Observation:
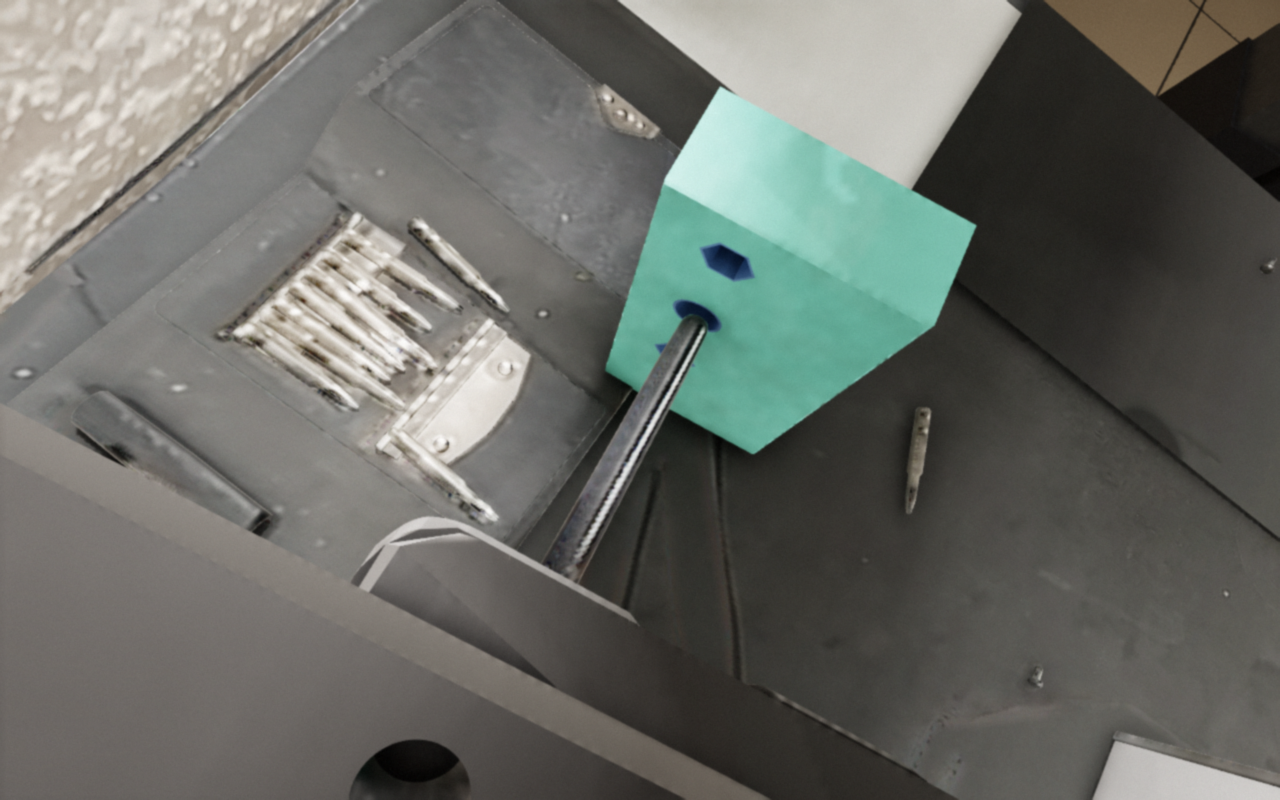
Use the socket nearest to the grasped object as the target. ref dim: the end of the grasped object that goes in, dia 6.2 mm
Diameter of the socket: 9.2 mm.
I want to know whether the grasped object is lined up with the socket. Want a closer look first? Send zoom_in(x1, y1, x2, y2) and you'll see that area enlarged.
zoom_in(590, 250, 790, 450)
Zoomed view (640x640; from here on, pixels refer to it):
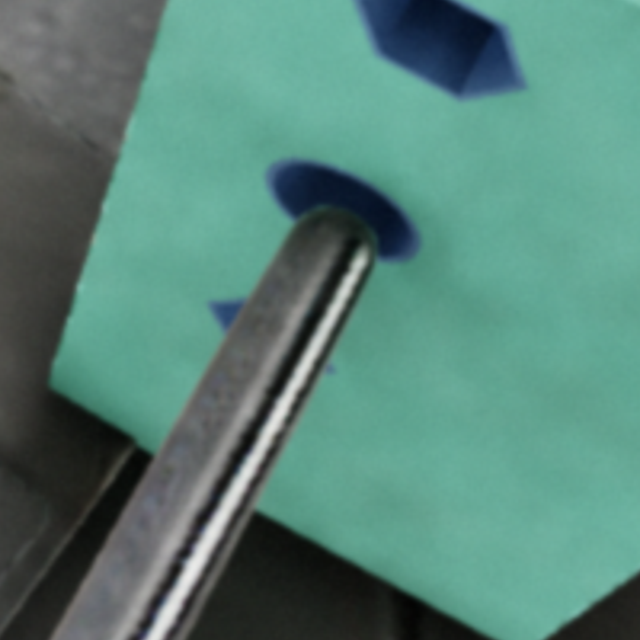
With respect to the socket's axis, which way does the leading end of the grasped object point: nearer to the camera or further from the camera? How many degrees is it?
Nearer, 3.5 degrees
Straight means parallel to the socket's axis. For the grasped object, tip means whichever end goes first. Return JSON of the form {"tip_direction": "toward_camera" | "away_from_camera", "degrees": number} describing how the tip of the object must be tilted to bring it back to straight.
{"tip_direction": "away_from_camera", "degrees": 3.5}
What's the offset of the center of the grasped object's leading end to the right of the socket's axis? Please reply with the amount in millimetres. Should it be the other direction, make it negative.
1
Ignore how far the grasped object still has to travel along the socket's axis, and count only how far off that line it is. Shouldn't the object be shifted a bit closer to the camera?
No
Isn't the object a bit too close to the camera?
Yes
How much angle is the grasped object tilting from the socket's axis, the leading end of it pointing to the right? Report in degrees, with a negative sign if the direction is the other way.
0.3
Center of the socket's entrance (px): [342, 211]
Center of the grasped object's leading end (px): [351, 214]
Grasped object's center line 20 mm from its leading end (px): [189, 509]
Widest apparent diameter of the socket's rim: 154 px
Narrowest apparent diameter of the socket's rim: 67 px
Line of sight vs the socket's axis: 64.6 degrees
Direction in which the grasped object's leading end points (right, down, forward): [0.47, -0.85, 0.25]
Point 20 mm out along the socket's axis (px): [190, 492]
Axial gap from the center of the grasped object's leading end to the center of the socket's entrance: 2 mm
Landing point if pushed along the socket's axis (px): [365, 188]
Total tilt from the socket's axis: 3.5 degrees
